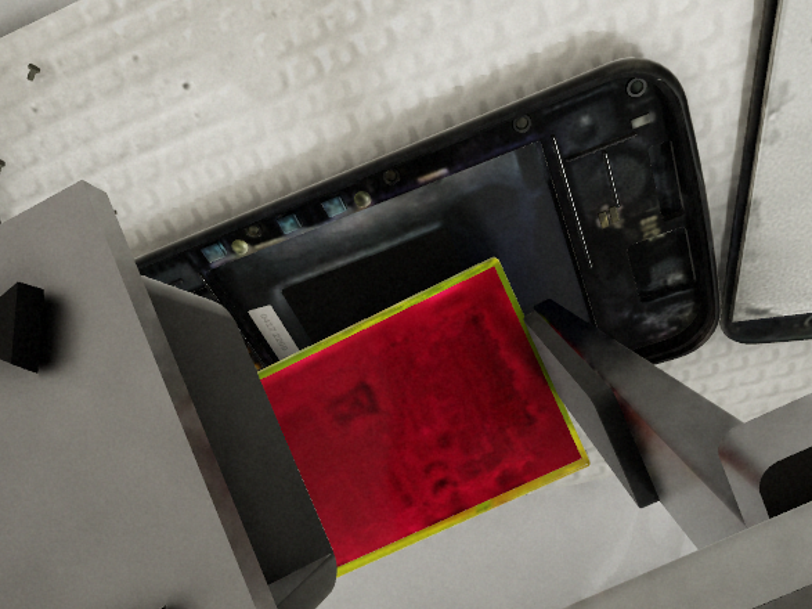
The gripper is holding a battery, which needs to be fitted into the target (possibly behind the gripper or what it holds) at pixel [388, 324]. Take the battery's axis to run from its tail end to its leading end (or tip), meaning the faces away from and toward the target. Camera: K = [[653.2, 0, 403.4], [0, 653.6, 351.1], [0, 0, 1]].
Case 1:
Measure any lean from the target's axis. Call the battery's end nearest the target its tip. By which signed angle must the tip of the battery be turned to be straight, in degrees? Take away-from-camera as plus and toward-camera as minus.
-23°
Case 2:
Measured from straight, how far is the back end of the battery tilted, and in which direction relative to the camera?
23°, toward the camera
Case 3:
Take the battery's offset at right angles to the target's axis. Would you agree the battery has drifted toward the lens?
No
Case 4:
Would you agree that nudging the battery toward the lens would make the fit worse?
No
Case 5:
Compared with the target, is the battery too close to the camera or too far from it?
Too far
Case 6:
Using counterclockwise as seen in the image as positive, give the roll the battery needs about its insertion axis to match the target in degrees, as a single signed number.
-3
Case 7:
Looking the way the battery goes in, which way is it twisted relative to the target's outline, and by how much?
Counterclockwise, 3°
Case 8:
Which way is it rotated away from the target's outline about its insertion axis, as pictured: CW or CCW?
CCW
